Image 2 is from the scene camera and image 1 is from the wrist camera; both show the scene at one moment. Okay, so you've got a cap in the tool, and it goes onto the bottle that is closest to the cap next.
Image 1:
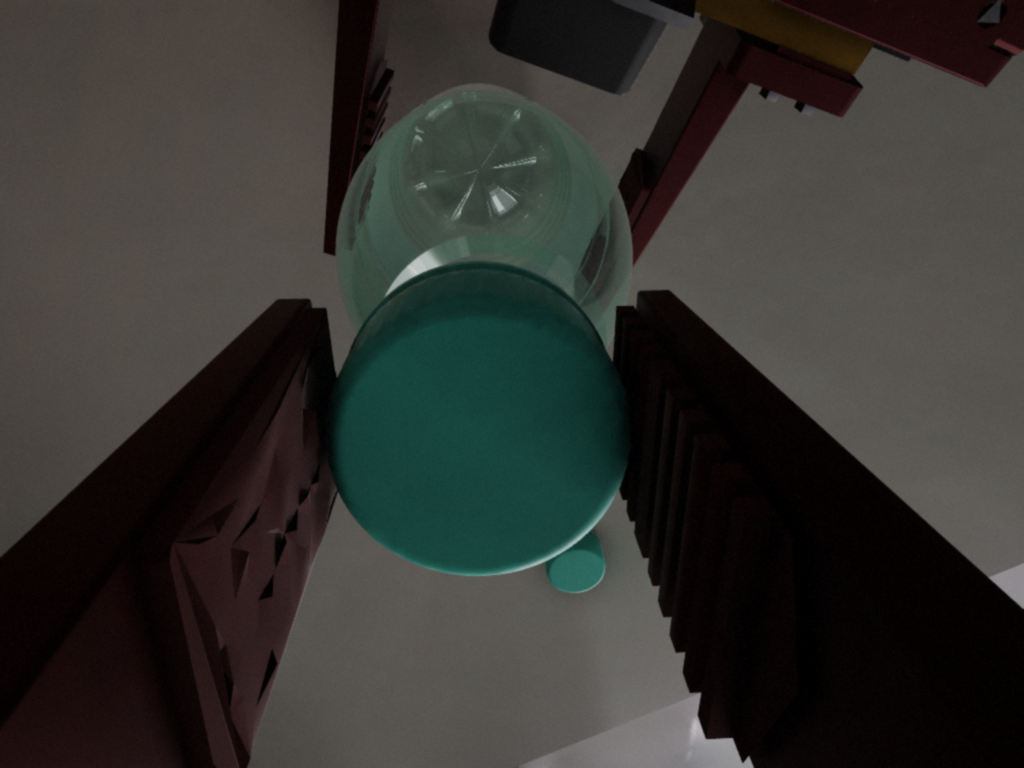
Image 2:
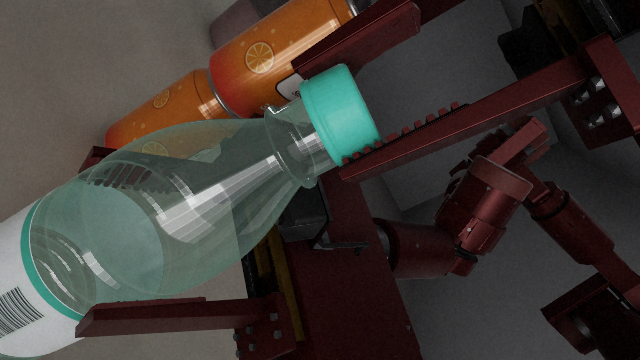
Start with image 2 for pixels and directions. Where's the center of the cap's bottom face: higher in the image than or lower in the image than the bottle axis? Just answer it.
higher
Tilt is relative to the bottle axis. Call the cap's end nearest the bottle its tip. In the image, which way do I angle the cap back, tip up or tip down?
Tip down
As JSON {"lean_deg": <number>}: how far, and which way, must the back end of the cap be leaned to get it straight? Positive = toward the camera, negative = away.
{"lean_deg": 5}
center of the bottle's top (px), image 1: [491, 351]
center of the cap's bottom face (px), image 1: [479, 392]
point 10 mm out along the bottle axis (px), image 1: [493, 381]
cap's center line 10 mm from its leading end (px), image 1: [479, 423]
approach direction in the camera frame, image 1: [-0.05, -0.43, 0.90]
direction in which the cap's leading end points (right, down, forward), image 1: [-0.06, -0.34, 0.94]
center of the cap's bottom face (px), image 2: [321, 125]
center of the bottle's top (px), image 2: [294, 145]
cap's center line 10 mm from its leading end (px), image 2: [346, 112]
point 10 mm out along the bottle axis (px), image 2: [317, 133]
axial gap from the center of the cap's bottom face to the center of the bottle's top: 12 mm
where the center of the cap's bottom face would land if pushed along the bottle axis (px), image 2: [292, 141]
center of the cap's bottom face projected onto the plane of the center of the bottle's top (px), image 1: [478, 353]
